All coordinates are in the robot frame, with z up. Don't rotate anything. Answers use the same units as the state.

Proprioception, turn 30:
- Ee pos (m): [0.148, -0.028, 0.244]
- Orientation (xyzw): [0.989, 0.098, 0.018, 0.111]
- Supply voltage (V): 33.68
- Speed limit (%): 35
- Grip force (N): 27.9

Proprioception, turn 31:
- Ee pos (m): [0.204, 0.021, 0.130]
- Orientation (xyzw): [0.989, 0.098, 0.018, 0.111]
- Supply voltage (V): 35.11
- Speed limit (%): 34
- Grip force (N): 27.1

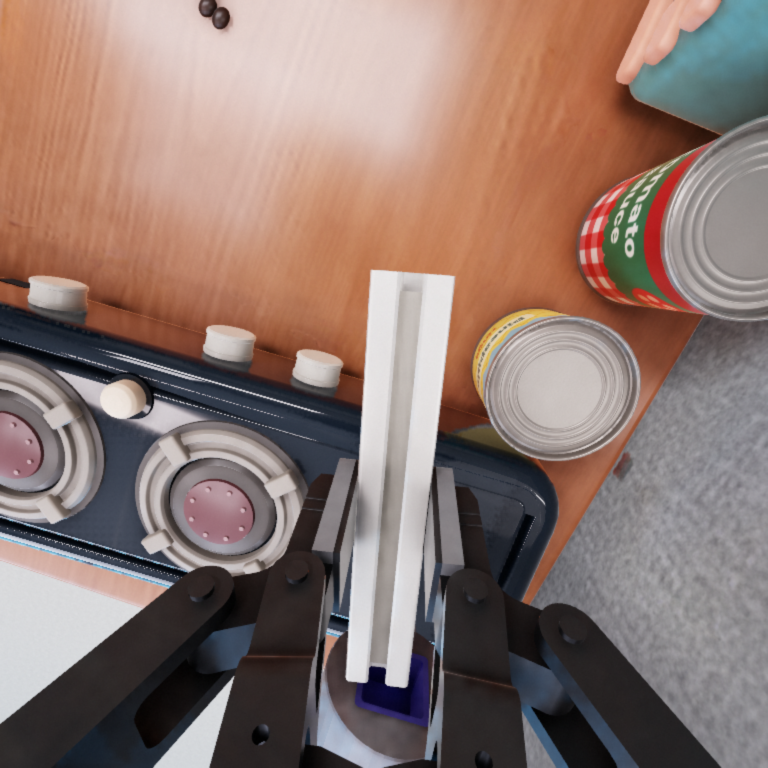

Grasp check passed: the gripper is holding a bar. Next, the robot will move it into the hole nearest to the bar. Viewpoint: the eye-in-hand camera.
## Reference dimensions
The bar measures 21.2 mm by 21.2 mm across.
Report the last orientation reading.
[0.989, 0.098, 0.018, 0.111]
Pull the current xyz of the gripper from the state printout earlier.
[0.204, 0.021, 0.130]
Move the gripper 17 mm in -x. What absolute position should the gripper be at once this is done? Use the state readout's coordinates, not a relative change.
[0.187, 0.021, 0.130]
